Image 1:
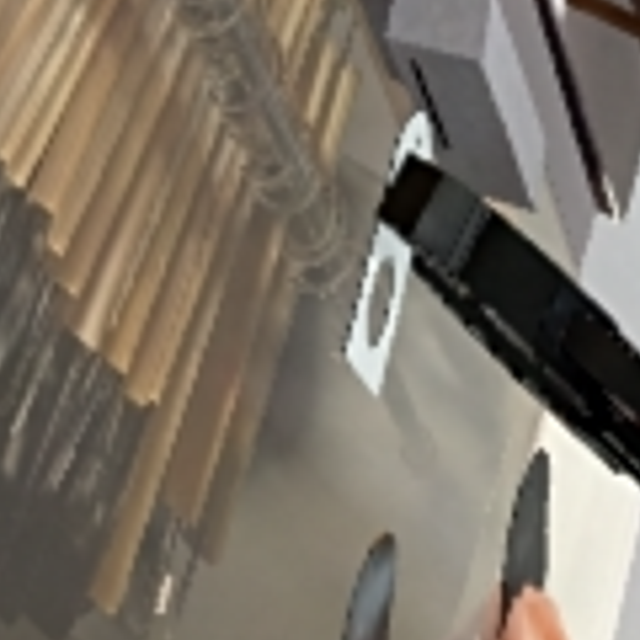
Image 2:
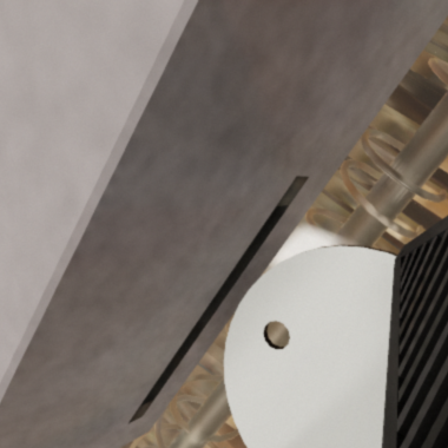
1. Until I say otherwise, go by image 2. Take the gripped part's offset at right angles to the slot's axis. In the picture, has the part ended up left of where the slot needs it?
No
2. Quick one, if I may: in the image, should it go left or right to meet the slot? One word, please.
left
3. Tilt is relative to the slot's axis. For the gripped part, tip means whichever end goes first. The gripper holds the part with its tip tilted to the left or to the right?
The tip is tilted to the left.
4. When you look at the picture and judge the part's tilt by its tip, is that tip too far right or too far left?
The tip is too far left.
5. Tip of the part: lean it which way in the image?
Right
